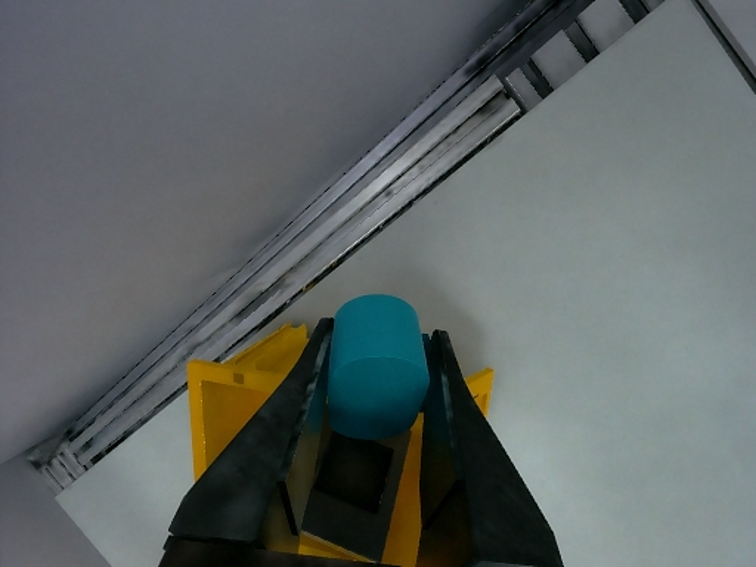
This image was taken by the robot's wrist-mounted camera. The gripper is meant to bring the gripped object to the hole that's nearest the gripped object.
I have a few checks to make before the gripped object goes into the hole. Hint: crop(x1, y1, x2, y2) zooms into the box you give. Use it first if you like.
crop(240, 227, 580, 567)
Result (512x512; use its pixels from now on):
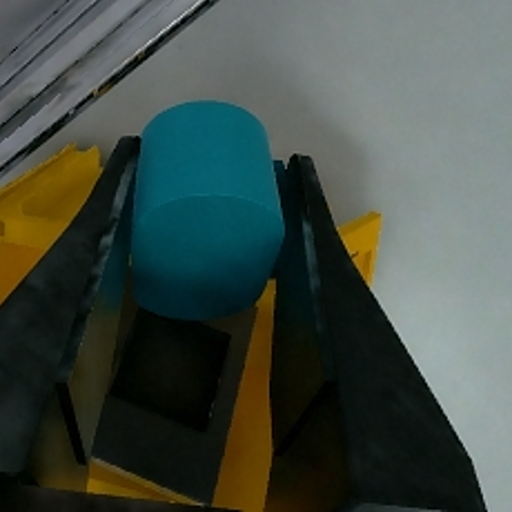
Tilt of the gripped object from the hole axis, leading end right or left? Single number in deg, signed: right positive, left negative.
-1
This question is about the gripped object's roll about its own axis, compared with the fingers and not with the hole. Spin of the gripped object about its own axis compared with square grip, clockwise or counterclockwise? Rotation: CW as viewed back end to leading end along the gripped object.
counterclockwise
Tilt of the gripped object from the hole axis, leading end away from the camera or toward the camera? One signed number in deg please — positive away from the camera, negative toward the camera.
-4
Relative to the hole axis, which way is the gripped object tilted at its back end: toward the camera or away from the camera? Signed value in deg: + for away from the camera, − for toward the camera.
4
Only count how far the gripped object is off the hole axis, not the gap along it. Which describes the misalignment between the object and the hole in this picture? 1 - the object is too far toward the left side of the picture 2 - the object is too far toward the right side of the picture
2
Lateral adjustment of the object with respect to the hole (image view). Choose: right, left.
Left
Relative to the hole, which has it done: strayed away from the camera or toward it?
away
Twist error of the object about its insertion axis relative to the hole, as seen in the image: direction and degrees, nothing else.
counterclockwise 19°
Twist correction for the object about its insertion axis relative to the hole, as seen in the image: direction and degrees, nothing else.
clockwise 19°
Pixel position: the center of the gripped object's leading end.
(192, 272)
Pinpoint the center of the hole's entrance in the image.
(170, 362)
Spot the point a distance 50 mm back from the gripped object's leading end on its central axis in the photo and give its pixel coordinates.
(207, 178)
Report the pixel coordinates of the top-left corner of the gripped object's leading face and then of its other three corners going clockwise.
(170, 230), (212, 231), (217, 320), (168, 320)
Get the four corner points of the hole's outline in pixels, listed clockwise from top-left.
(141, 301), (231, 334), (205, 433), (103, 392)
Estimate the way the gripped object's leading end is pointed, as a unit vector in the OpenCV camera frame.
[-0.10, 0.76, 0.64]
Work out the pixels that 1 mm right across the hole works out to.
2.4
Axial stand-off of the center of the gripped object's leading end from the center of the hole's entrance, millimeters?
Unclear at this size: about 47 to 71 mm. A closer look would help.
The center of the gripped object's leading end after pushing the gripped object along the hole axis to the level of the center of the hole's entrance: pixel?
(182, 337)
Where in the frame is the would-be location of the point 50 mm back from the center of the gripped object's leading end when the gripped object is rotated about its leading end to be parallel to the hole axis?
(204, 189)
